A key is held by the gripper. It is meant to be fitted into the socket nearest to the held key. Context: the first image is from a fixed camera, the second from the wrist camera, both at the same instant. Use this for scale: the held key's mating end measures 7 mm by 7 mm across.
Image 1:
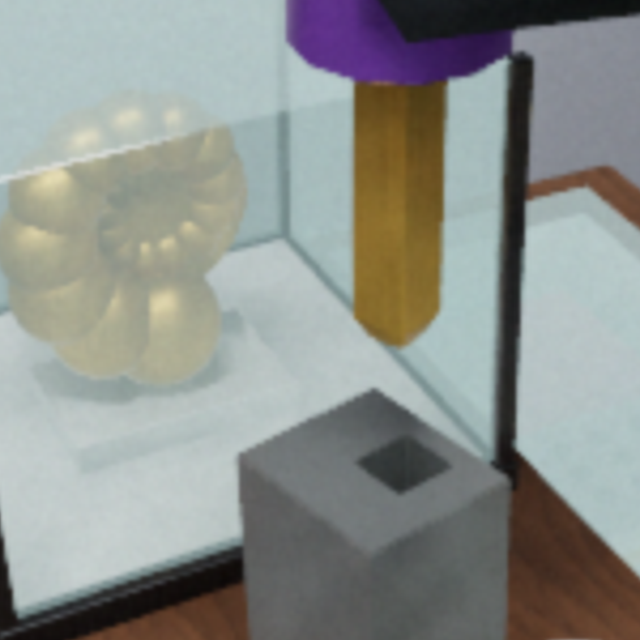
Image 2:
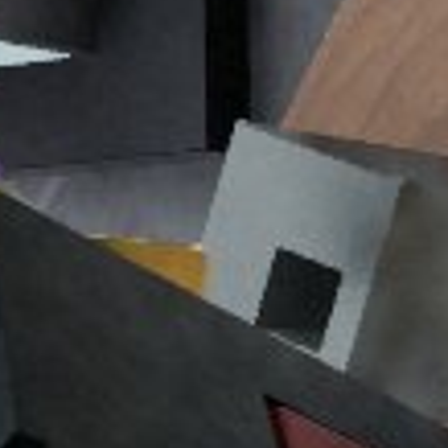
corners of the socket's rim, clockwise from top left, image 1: (352, 462), (407, 434), (454, 466), (399, 495)

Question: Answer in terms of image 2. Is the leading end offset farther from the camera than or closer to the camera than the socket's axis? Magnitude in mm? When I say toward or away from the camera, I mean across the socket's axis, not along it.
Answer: farther, 0.3 mm

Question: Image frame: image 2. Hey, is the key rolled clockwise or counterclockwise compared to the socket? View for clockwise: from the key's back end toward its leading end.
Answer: counterclockwise

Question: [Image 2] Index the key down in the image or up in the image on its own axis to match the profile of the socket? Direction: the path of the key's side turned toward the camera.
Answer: down

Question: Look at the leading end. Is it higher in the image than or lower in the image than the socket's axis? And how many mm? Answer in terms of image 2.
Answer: higher, 0.7 mm

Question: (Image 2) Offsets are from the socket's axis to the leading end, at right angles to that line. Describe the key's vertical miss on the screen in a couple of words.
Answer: Too far up
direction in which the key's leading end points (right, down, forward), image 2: [0.53, 0.03, 0.85]
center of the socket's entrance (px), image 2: (298, 299)

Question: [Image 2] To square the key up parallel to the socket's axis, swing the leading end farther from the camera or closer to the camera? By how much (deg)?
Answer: 0 degrees
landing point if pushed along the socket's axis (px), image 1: (397, 463)
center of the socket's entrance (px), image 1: (403, 464)
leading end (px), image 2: (188, 284)
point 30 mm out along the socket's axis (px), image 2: (98, 285)
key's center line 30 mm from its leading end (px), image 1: (400, 82)
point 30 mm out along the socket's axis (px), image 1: (404, 231)
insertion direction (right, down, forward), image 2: [0.53, 0.03, 0.85]
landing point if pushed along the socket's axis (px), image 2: (296, 292)
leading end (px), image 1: (396, 335)
